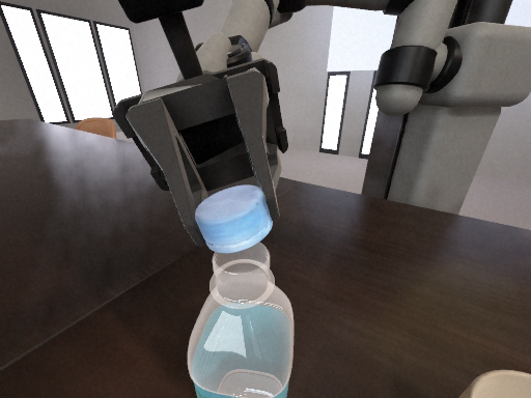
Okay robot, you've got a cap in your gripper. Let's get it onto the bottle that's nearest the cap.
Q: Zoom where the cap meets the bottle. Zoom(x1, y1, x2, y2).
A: zoom(170, 150, 310, 290)
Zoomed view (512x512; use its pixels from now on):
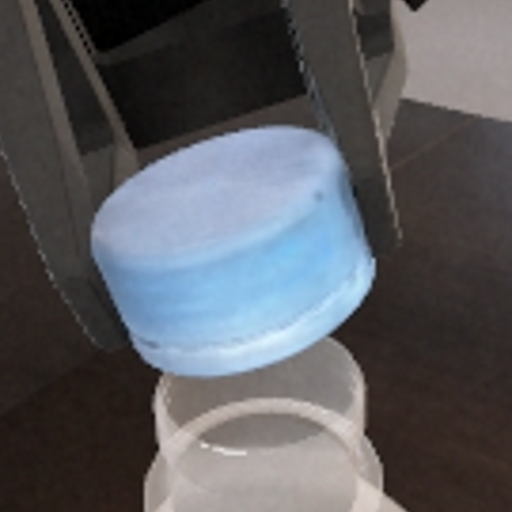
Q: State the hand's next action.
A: Swing the cap's upper end 16° right, pivoting on its lower end. Shift the cap 0.6 mm towards the camera. Then push it straight on.
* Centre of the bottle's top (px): (260, 382)
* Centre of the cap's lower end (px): (255, 293)
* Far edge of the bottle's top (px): (257, 321)
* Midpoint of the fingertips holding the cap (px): (237, 267)
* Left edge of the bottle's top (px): (153, 390)
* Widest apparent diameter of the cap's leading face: 256 px
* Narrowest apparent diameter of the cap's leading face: 131 px
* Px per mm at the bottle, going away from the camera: 5.0
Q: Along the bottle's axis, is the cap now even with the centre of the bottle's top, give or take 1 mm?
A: No
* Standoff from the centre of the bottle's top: 13.2 mm
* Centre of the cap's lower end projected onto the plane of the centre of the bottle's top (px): (259, 379)
